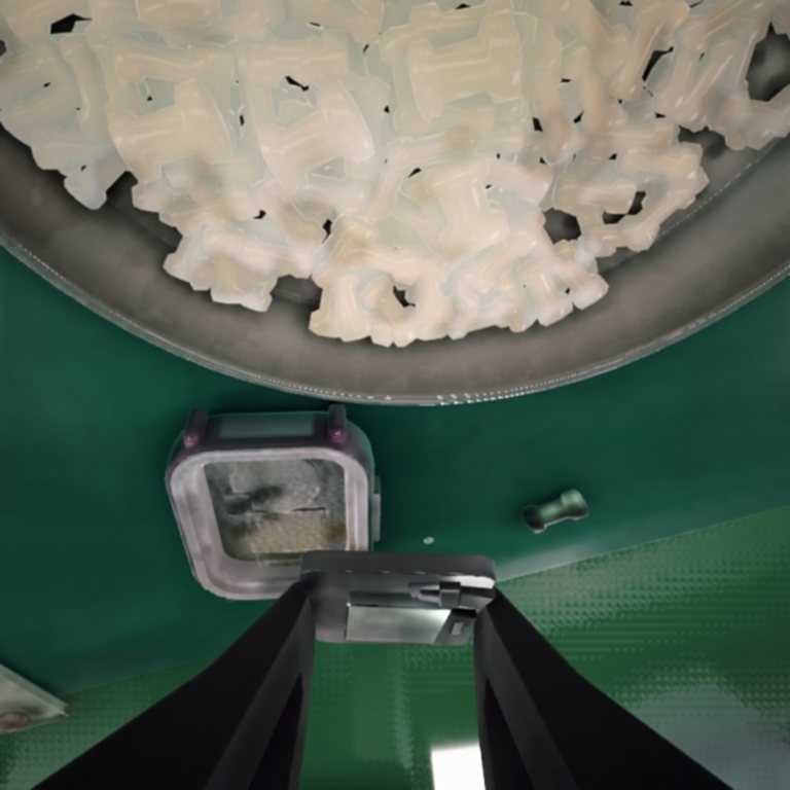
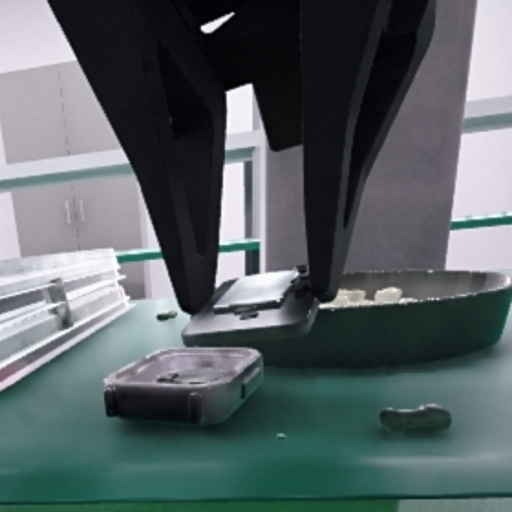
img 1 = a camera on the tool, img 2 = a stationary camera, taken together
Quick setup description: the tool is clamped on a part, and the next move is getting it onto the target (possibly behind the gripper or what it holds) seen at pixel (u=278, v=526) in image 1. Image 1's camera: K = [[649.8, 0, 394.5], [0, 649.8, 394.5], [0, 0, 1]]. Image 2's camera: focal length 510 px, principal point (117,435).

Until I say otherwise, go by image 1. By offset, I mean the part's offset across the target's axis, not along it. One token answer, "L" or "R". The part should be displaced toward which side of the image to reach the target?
L

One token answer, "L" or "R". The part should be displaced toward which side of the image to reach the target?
L

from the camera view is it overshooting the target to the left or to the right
to the right

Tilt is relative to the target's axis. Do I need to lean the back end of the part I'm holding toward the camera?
Yes.

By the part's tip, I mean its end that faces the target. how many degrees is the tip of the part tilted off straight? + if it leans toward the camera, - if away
+14°

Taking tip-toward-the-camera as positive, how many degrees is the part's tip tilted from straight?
14 degrees

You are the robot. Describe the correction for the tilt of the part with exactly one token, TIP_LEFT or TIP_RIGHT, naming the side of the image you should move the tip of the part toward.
TIP_LEFT

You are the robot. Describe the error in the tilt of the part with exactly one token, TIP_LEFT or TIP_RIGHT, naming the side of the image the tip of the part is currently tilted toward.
TIP_RIGHT

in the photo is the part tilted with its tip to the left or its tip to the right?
right
